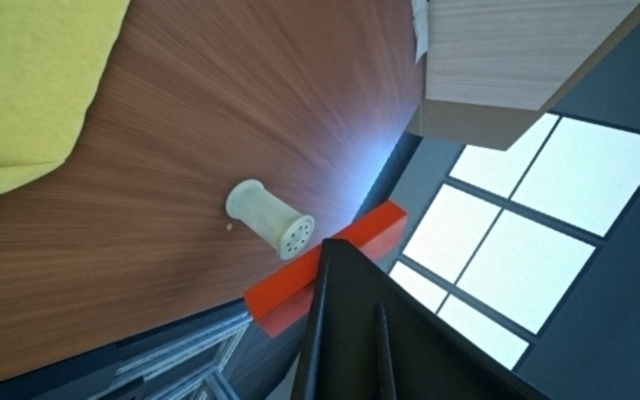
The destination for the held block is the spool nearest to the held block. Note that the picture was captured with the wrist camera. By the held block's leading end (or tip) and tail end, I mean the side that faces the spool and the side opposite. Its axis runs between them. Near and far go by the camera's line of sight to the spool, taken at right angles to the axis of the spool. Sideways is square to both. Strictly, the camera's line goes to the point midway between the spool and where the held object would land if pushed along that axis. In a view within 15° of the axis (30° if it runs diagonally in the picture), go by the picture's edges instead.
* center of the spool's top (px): x=298, y=238
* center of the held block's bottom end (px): x=328, y=253
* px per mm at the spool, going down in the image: 1.8
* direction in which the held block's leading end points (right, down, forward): [-0.56, -0.55, 0.61]
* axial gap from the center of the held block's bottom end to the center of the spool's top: 1.98 cm
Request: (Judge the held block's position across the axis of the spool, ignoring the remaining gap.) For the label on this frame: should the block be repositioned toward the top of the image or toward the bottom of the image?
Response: Bottom
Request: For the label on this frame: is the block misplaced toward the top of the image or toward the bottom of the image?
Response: Top
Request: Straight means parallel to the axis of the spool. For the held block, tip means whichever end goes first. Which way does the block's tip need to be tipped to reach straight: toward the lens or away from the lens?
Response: Toward the lens, by 10°.
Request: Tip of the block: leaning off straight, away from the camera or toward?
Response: Away
